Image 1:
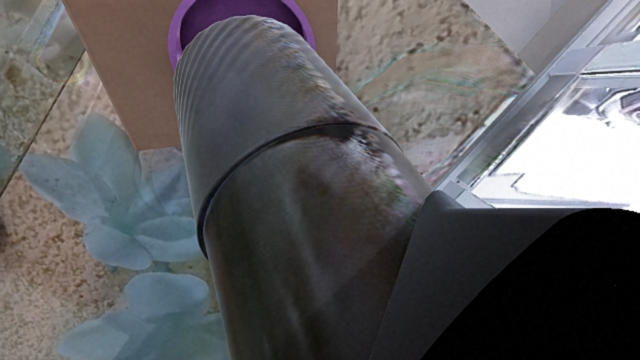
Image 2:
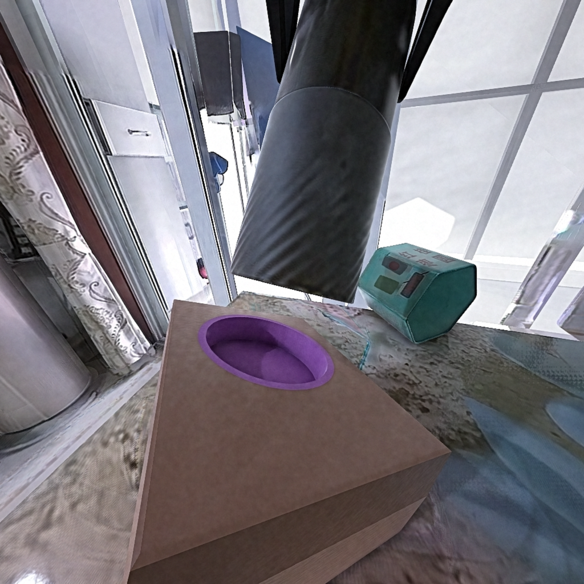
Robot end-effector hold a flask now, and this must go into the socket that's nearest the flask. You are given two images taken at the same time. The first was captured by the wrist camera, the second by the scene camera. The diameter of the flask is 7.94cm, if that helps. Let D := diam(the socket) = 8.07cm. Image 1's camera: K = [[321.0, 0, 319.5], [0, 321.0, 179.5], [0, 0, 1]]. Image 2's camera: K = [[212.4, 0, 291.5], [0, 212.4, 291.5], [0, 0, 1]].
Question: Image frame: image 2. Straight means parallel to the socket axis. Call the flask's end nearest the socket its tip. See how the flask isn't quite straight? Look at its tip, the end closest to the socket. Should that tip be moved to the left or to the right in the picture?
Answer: Left
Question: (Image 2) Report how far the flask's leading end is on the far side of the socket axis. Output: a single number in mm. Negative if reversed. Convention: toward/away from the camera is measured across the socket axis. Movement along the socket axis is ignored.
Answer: 3.1
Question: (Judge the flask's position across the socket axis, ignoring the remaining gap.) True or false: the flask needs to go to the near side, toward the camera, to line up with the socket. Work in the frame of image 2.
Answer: True
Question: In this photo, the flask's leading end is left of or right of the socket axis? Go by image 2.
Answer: Right
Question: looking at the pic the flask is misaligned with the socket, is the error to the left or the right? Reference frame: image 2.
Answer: to the right
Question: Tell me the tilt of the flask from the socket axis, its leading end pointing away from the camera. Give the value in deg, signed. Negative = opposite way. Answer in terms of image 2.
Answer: -9.6
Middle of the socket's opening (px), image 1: [246, 59]
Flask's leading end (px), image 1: [252, 93]
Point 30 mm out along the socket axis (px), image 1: [247, 80]
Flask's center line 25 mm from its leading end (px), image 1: [263, 116]
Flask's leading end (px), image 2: [291, 288]
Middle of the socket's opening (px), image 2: [269, 342]
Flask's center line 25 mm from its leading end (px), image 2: [300, 251]
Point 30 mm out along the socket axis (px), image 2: [283, 301]
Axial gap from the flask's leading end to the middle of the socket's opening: 38.6 mm
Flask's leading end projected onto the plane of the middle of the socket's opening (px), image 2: [273, 342]
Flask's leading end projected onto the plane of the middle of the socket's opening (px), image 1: [249, 64]
